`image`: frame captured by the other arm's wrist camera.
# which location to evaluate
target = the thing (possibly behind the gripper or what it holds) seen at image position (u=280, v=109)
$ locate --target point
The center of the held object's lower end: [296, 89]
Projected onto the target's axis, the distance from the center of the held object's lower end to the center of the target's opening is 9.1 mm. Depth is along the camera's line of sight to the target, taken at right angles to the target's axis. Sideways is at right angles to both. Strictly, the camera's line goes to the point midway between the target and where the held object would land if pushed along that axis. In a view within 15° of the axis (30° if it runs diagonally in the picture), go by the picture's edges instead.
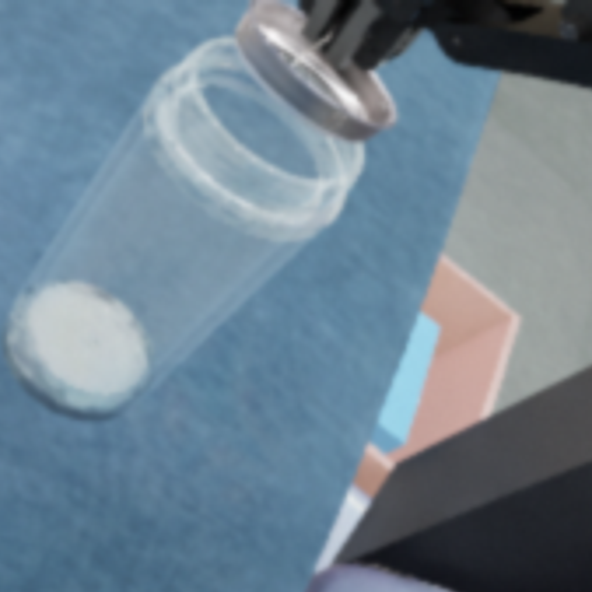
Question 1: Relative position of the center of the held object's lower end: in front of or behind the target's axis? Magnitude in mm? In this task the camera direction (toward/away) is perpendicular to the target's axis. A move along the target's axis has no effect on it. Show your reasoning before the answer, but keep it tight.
Leading end at [296, 89], target at [280, 109]
Gap along the axis ≈ 9.1 mm
Pushed straight in, it lands at [282, 104]
Its miss has a component of 5.0 px away from the viewer
Scale that way ≈ 1.84 px/mm
Offset = 5.0 / 1.84 = 2.7 mm
So: behind, 2.7 mm
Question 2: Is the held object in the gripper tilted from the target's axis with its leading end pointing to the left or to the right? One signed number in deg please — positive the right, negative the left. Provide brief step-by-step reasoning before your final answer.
Leading end at [296, 89]
10 mm back along its center line: [315, 69]
If it were straight, that would be at [312, 71]
The difference has a component of 1.7 px to the right
At about 3.65 px/mm, that's 1.7 / 3.65 = 0.5 mm
Its rear end leans asin(0.5 / 10) = 3° that way, so its leading end points to the left
So: -3
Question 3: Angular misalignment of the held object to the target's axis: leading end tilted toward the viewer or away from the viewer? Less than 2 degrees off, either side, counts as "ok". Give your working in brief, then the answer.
Leading end at [296, 89]
10 mm back along its center line: [315, 69]
If it were straight, that would be at [312, 71]
The difference has a component of 4.7 px away from the viewer
At about 1.79 px/mm, that's 4.7 / 1.79 = 2.6 mm
Its rear end leans asin(2.6 / 10) = 15° that way, so its leading end points toward the viewer
So: toward
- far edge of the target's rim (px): [310, 74]
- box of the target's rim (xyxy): [199, 43, 355, 179]
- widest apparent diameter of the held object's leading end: 154 px
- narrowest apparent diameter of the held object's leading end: 50 px
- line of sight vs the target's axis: 51 degrees
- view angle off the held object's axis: 67 degrees
